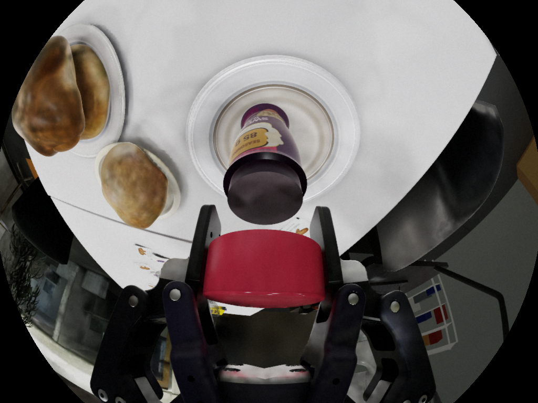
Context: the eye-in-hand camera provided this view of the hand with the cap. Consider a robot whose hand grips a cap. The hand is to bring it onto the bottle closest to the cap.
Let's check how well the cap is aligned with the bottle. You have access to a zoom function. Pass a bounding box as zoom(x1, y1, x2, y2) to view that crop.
zoom(180, 150, 370, 340)
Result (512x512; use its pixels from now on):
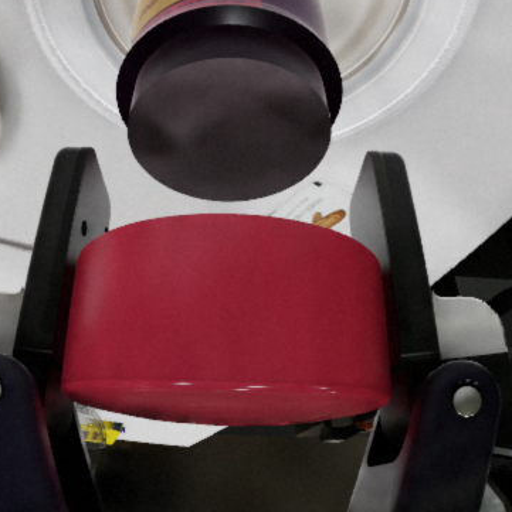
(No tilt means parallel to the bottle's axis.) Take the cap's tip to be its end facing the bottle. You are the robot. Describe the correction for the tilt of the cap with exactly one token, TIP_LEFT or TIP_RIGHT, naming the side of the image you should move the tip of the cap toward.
TIP_LEFT
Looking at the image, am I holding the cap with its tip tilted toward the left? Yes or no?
No
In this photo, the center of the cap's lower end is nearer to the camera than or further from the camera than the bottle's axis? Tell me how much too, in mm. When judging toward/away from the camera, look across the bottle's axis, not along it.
0 mm
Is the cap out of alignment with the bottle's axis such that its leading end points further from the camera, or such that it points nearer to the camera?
Nearer
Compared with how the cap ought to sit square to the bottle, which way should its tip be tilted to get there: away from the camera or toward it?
Away from the camera
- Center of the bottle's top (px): (229, 140)
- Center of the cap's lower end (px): (228, 282)
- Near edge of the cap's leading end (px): (227, 211)
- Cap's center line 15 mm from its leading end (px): (226, 371)
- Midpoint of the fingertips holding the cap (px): (230, 168)
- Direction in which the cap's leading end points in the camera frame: [0.01, -0.80, 0.60]
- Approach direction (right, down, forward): [-0.02, -0.72, 0.69]
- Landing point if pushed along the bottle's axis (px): (227, 140)
